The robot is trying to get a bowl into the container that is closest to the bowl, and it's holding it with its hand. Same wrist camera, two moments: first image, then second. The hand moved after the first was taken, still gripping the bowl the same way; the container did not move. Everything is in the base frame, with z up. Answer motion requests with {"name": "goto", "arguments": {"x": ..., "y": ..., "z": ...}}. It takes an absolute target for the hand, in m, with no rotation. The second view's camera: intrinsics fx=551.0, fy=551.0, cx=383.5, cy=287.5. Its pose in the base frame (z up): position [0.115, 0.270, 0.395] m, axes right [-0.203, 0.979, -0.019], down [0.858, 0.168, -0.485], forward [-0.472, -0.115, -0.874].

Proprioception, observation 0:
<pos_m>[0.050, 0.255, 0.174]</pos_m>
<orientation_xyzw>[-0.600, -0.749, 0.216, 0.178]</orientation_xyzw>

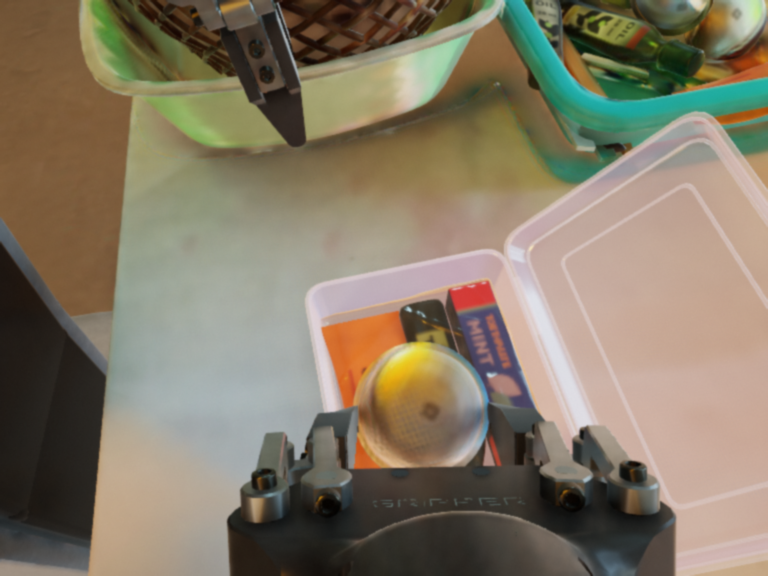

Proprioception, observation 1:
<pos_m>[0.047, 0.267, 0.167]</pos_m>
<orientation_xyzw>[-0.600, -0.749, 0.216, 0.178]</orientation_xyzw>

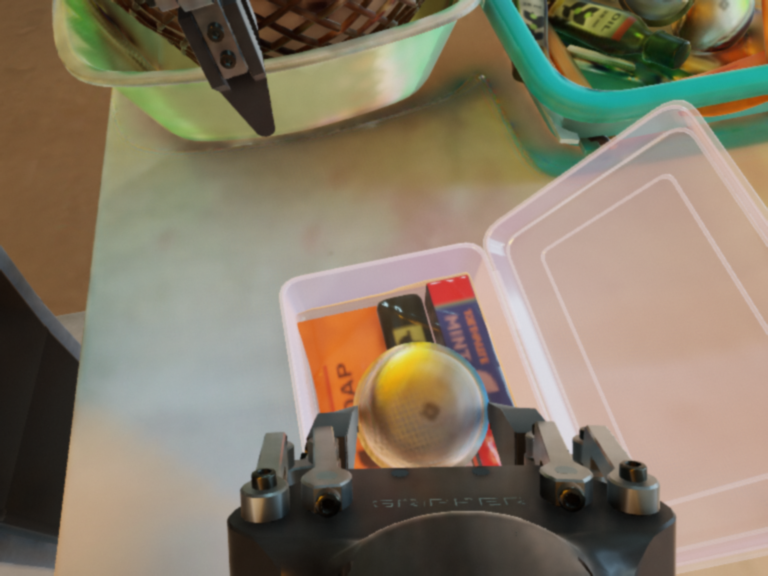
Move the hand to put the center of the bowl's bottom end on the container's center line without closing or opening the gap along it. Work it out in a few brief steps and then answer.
Now at [0.047, 0.267, 0.167]
Move by [-0.004, 0.000, 0.000]
x: 0.047 - 0.004 = 0.043
y: 0.267 + 0.000 = 0.267
z: 0.167 + 0.000 = 0.167
Final answer: {"name": "goto", "arguments": {"x": 0.043, "y": 0.267, "z": 0.167}}

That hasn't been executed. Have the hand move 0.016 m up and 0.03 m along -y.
{"name": "goto", "arguments": {"x": 0.047, "y": 0.237, "z": 0.183}}
